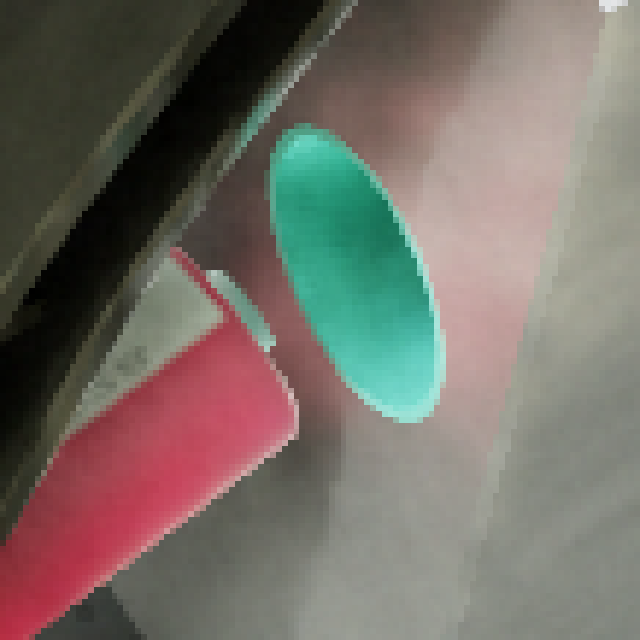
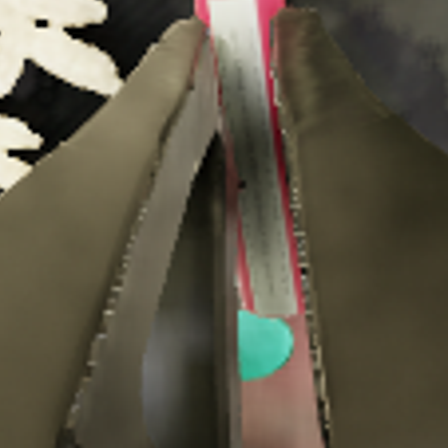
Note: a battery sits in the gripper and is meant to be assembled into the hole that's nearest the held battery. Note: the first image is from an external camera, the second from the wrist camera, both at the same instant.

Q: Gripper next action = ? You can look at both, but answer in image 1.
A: Tilt the battery's tail end 15° up in the image and 13° towards the camera, pivoting on its leading end. Move the battery 6.4 mm towards the camera. Then slide it straight in.
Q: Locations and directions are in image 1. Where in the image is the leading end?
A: (244, 306)
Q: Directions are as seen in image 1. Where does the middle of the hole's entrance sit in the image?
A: (354, 273)
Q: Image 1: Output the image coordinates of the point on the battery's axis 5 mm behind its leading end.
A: (141, 385)
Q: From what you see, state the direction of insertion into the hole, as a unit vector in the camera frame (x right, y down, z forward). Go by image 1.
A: [0.91, -0.36, 0.20]
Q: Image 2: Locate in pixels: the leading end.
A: (283, 307)
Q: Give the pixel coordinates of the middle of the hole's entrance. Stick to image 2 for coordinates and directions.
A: (247, 344)
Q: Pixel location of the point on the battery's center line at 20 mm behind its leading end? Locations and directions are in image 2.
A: (262, 170)
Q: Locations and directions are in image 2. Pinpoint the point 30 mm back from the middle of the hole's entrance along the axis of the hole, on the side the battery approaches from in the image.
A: (216, 178)
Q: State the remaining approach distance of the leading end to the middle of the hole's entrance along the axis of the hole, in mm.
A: 1.8 mm
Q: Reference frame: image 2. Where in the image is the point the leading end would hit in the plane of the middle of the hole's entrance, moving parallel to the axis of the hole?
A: (284, 316)
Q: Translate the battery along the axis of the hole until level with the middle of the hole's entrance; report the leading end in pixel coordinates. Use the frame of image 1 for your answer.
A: (286, 289)
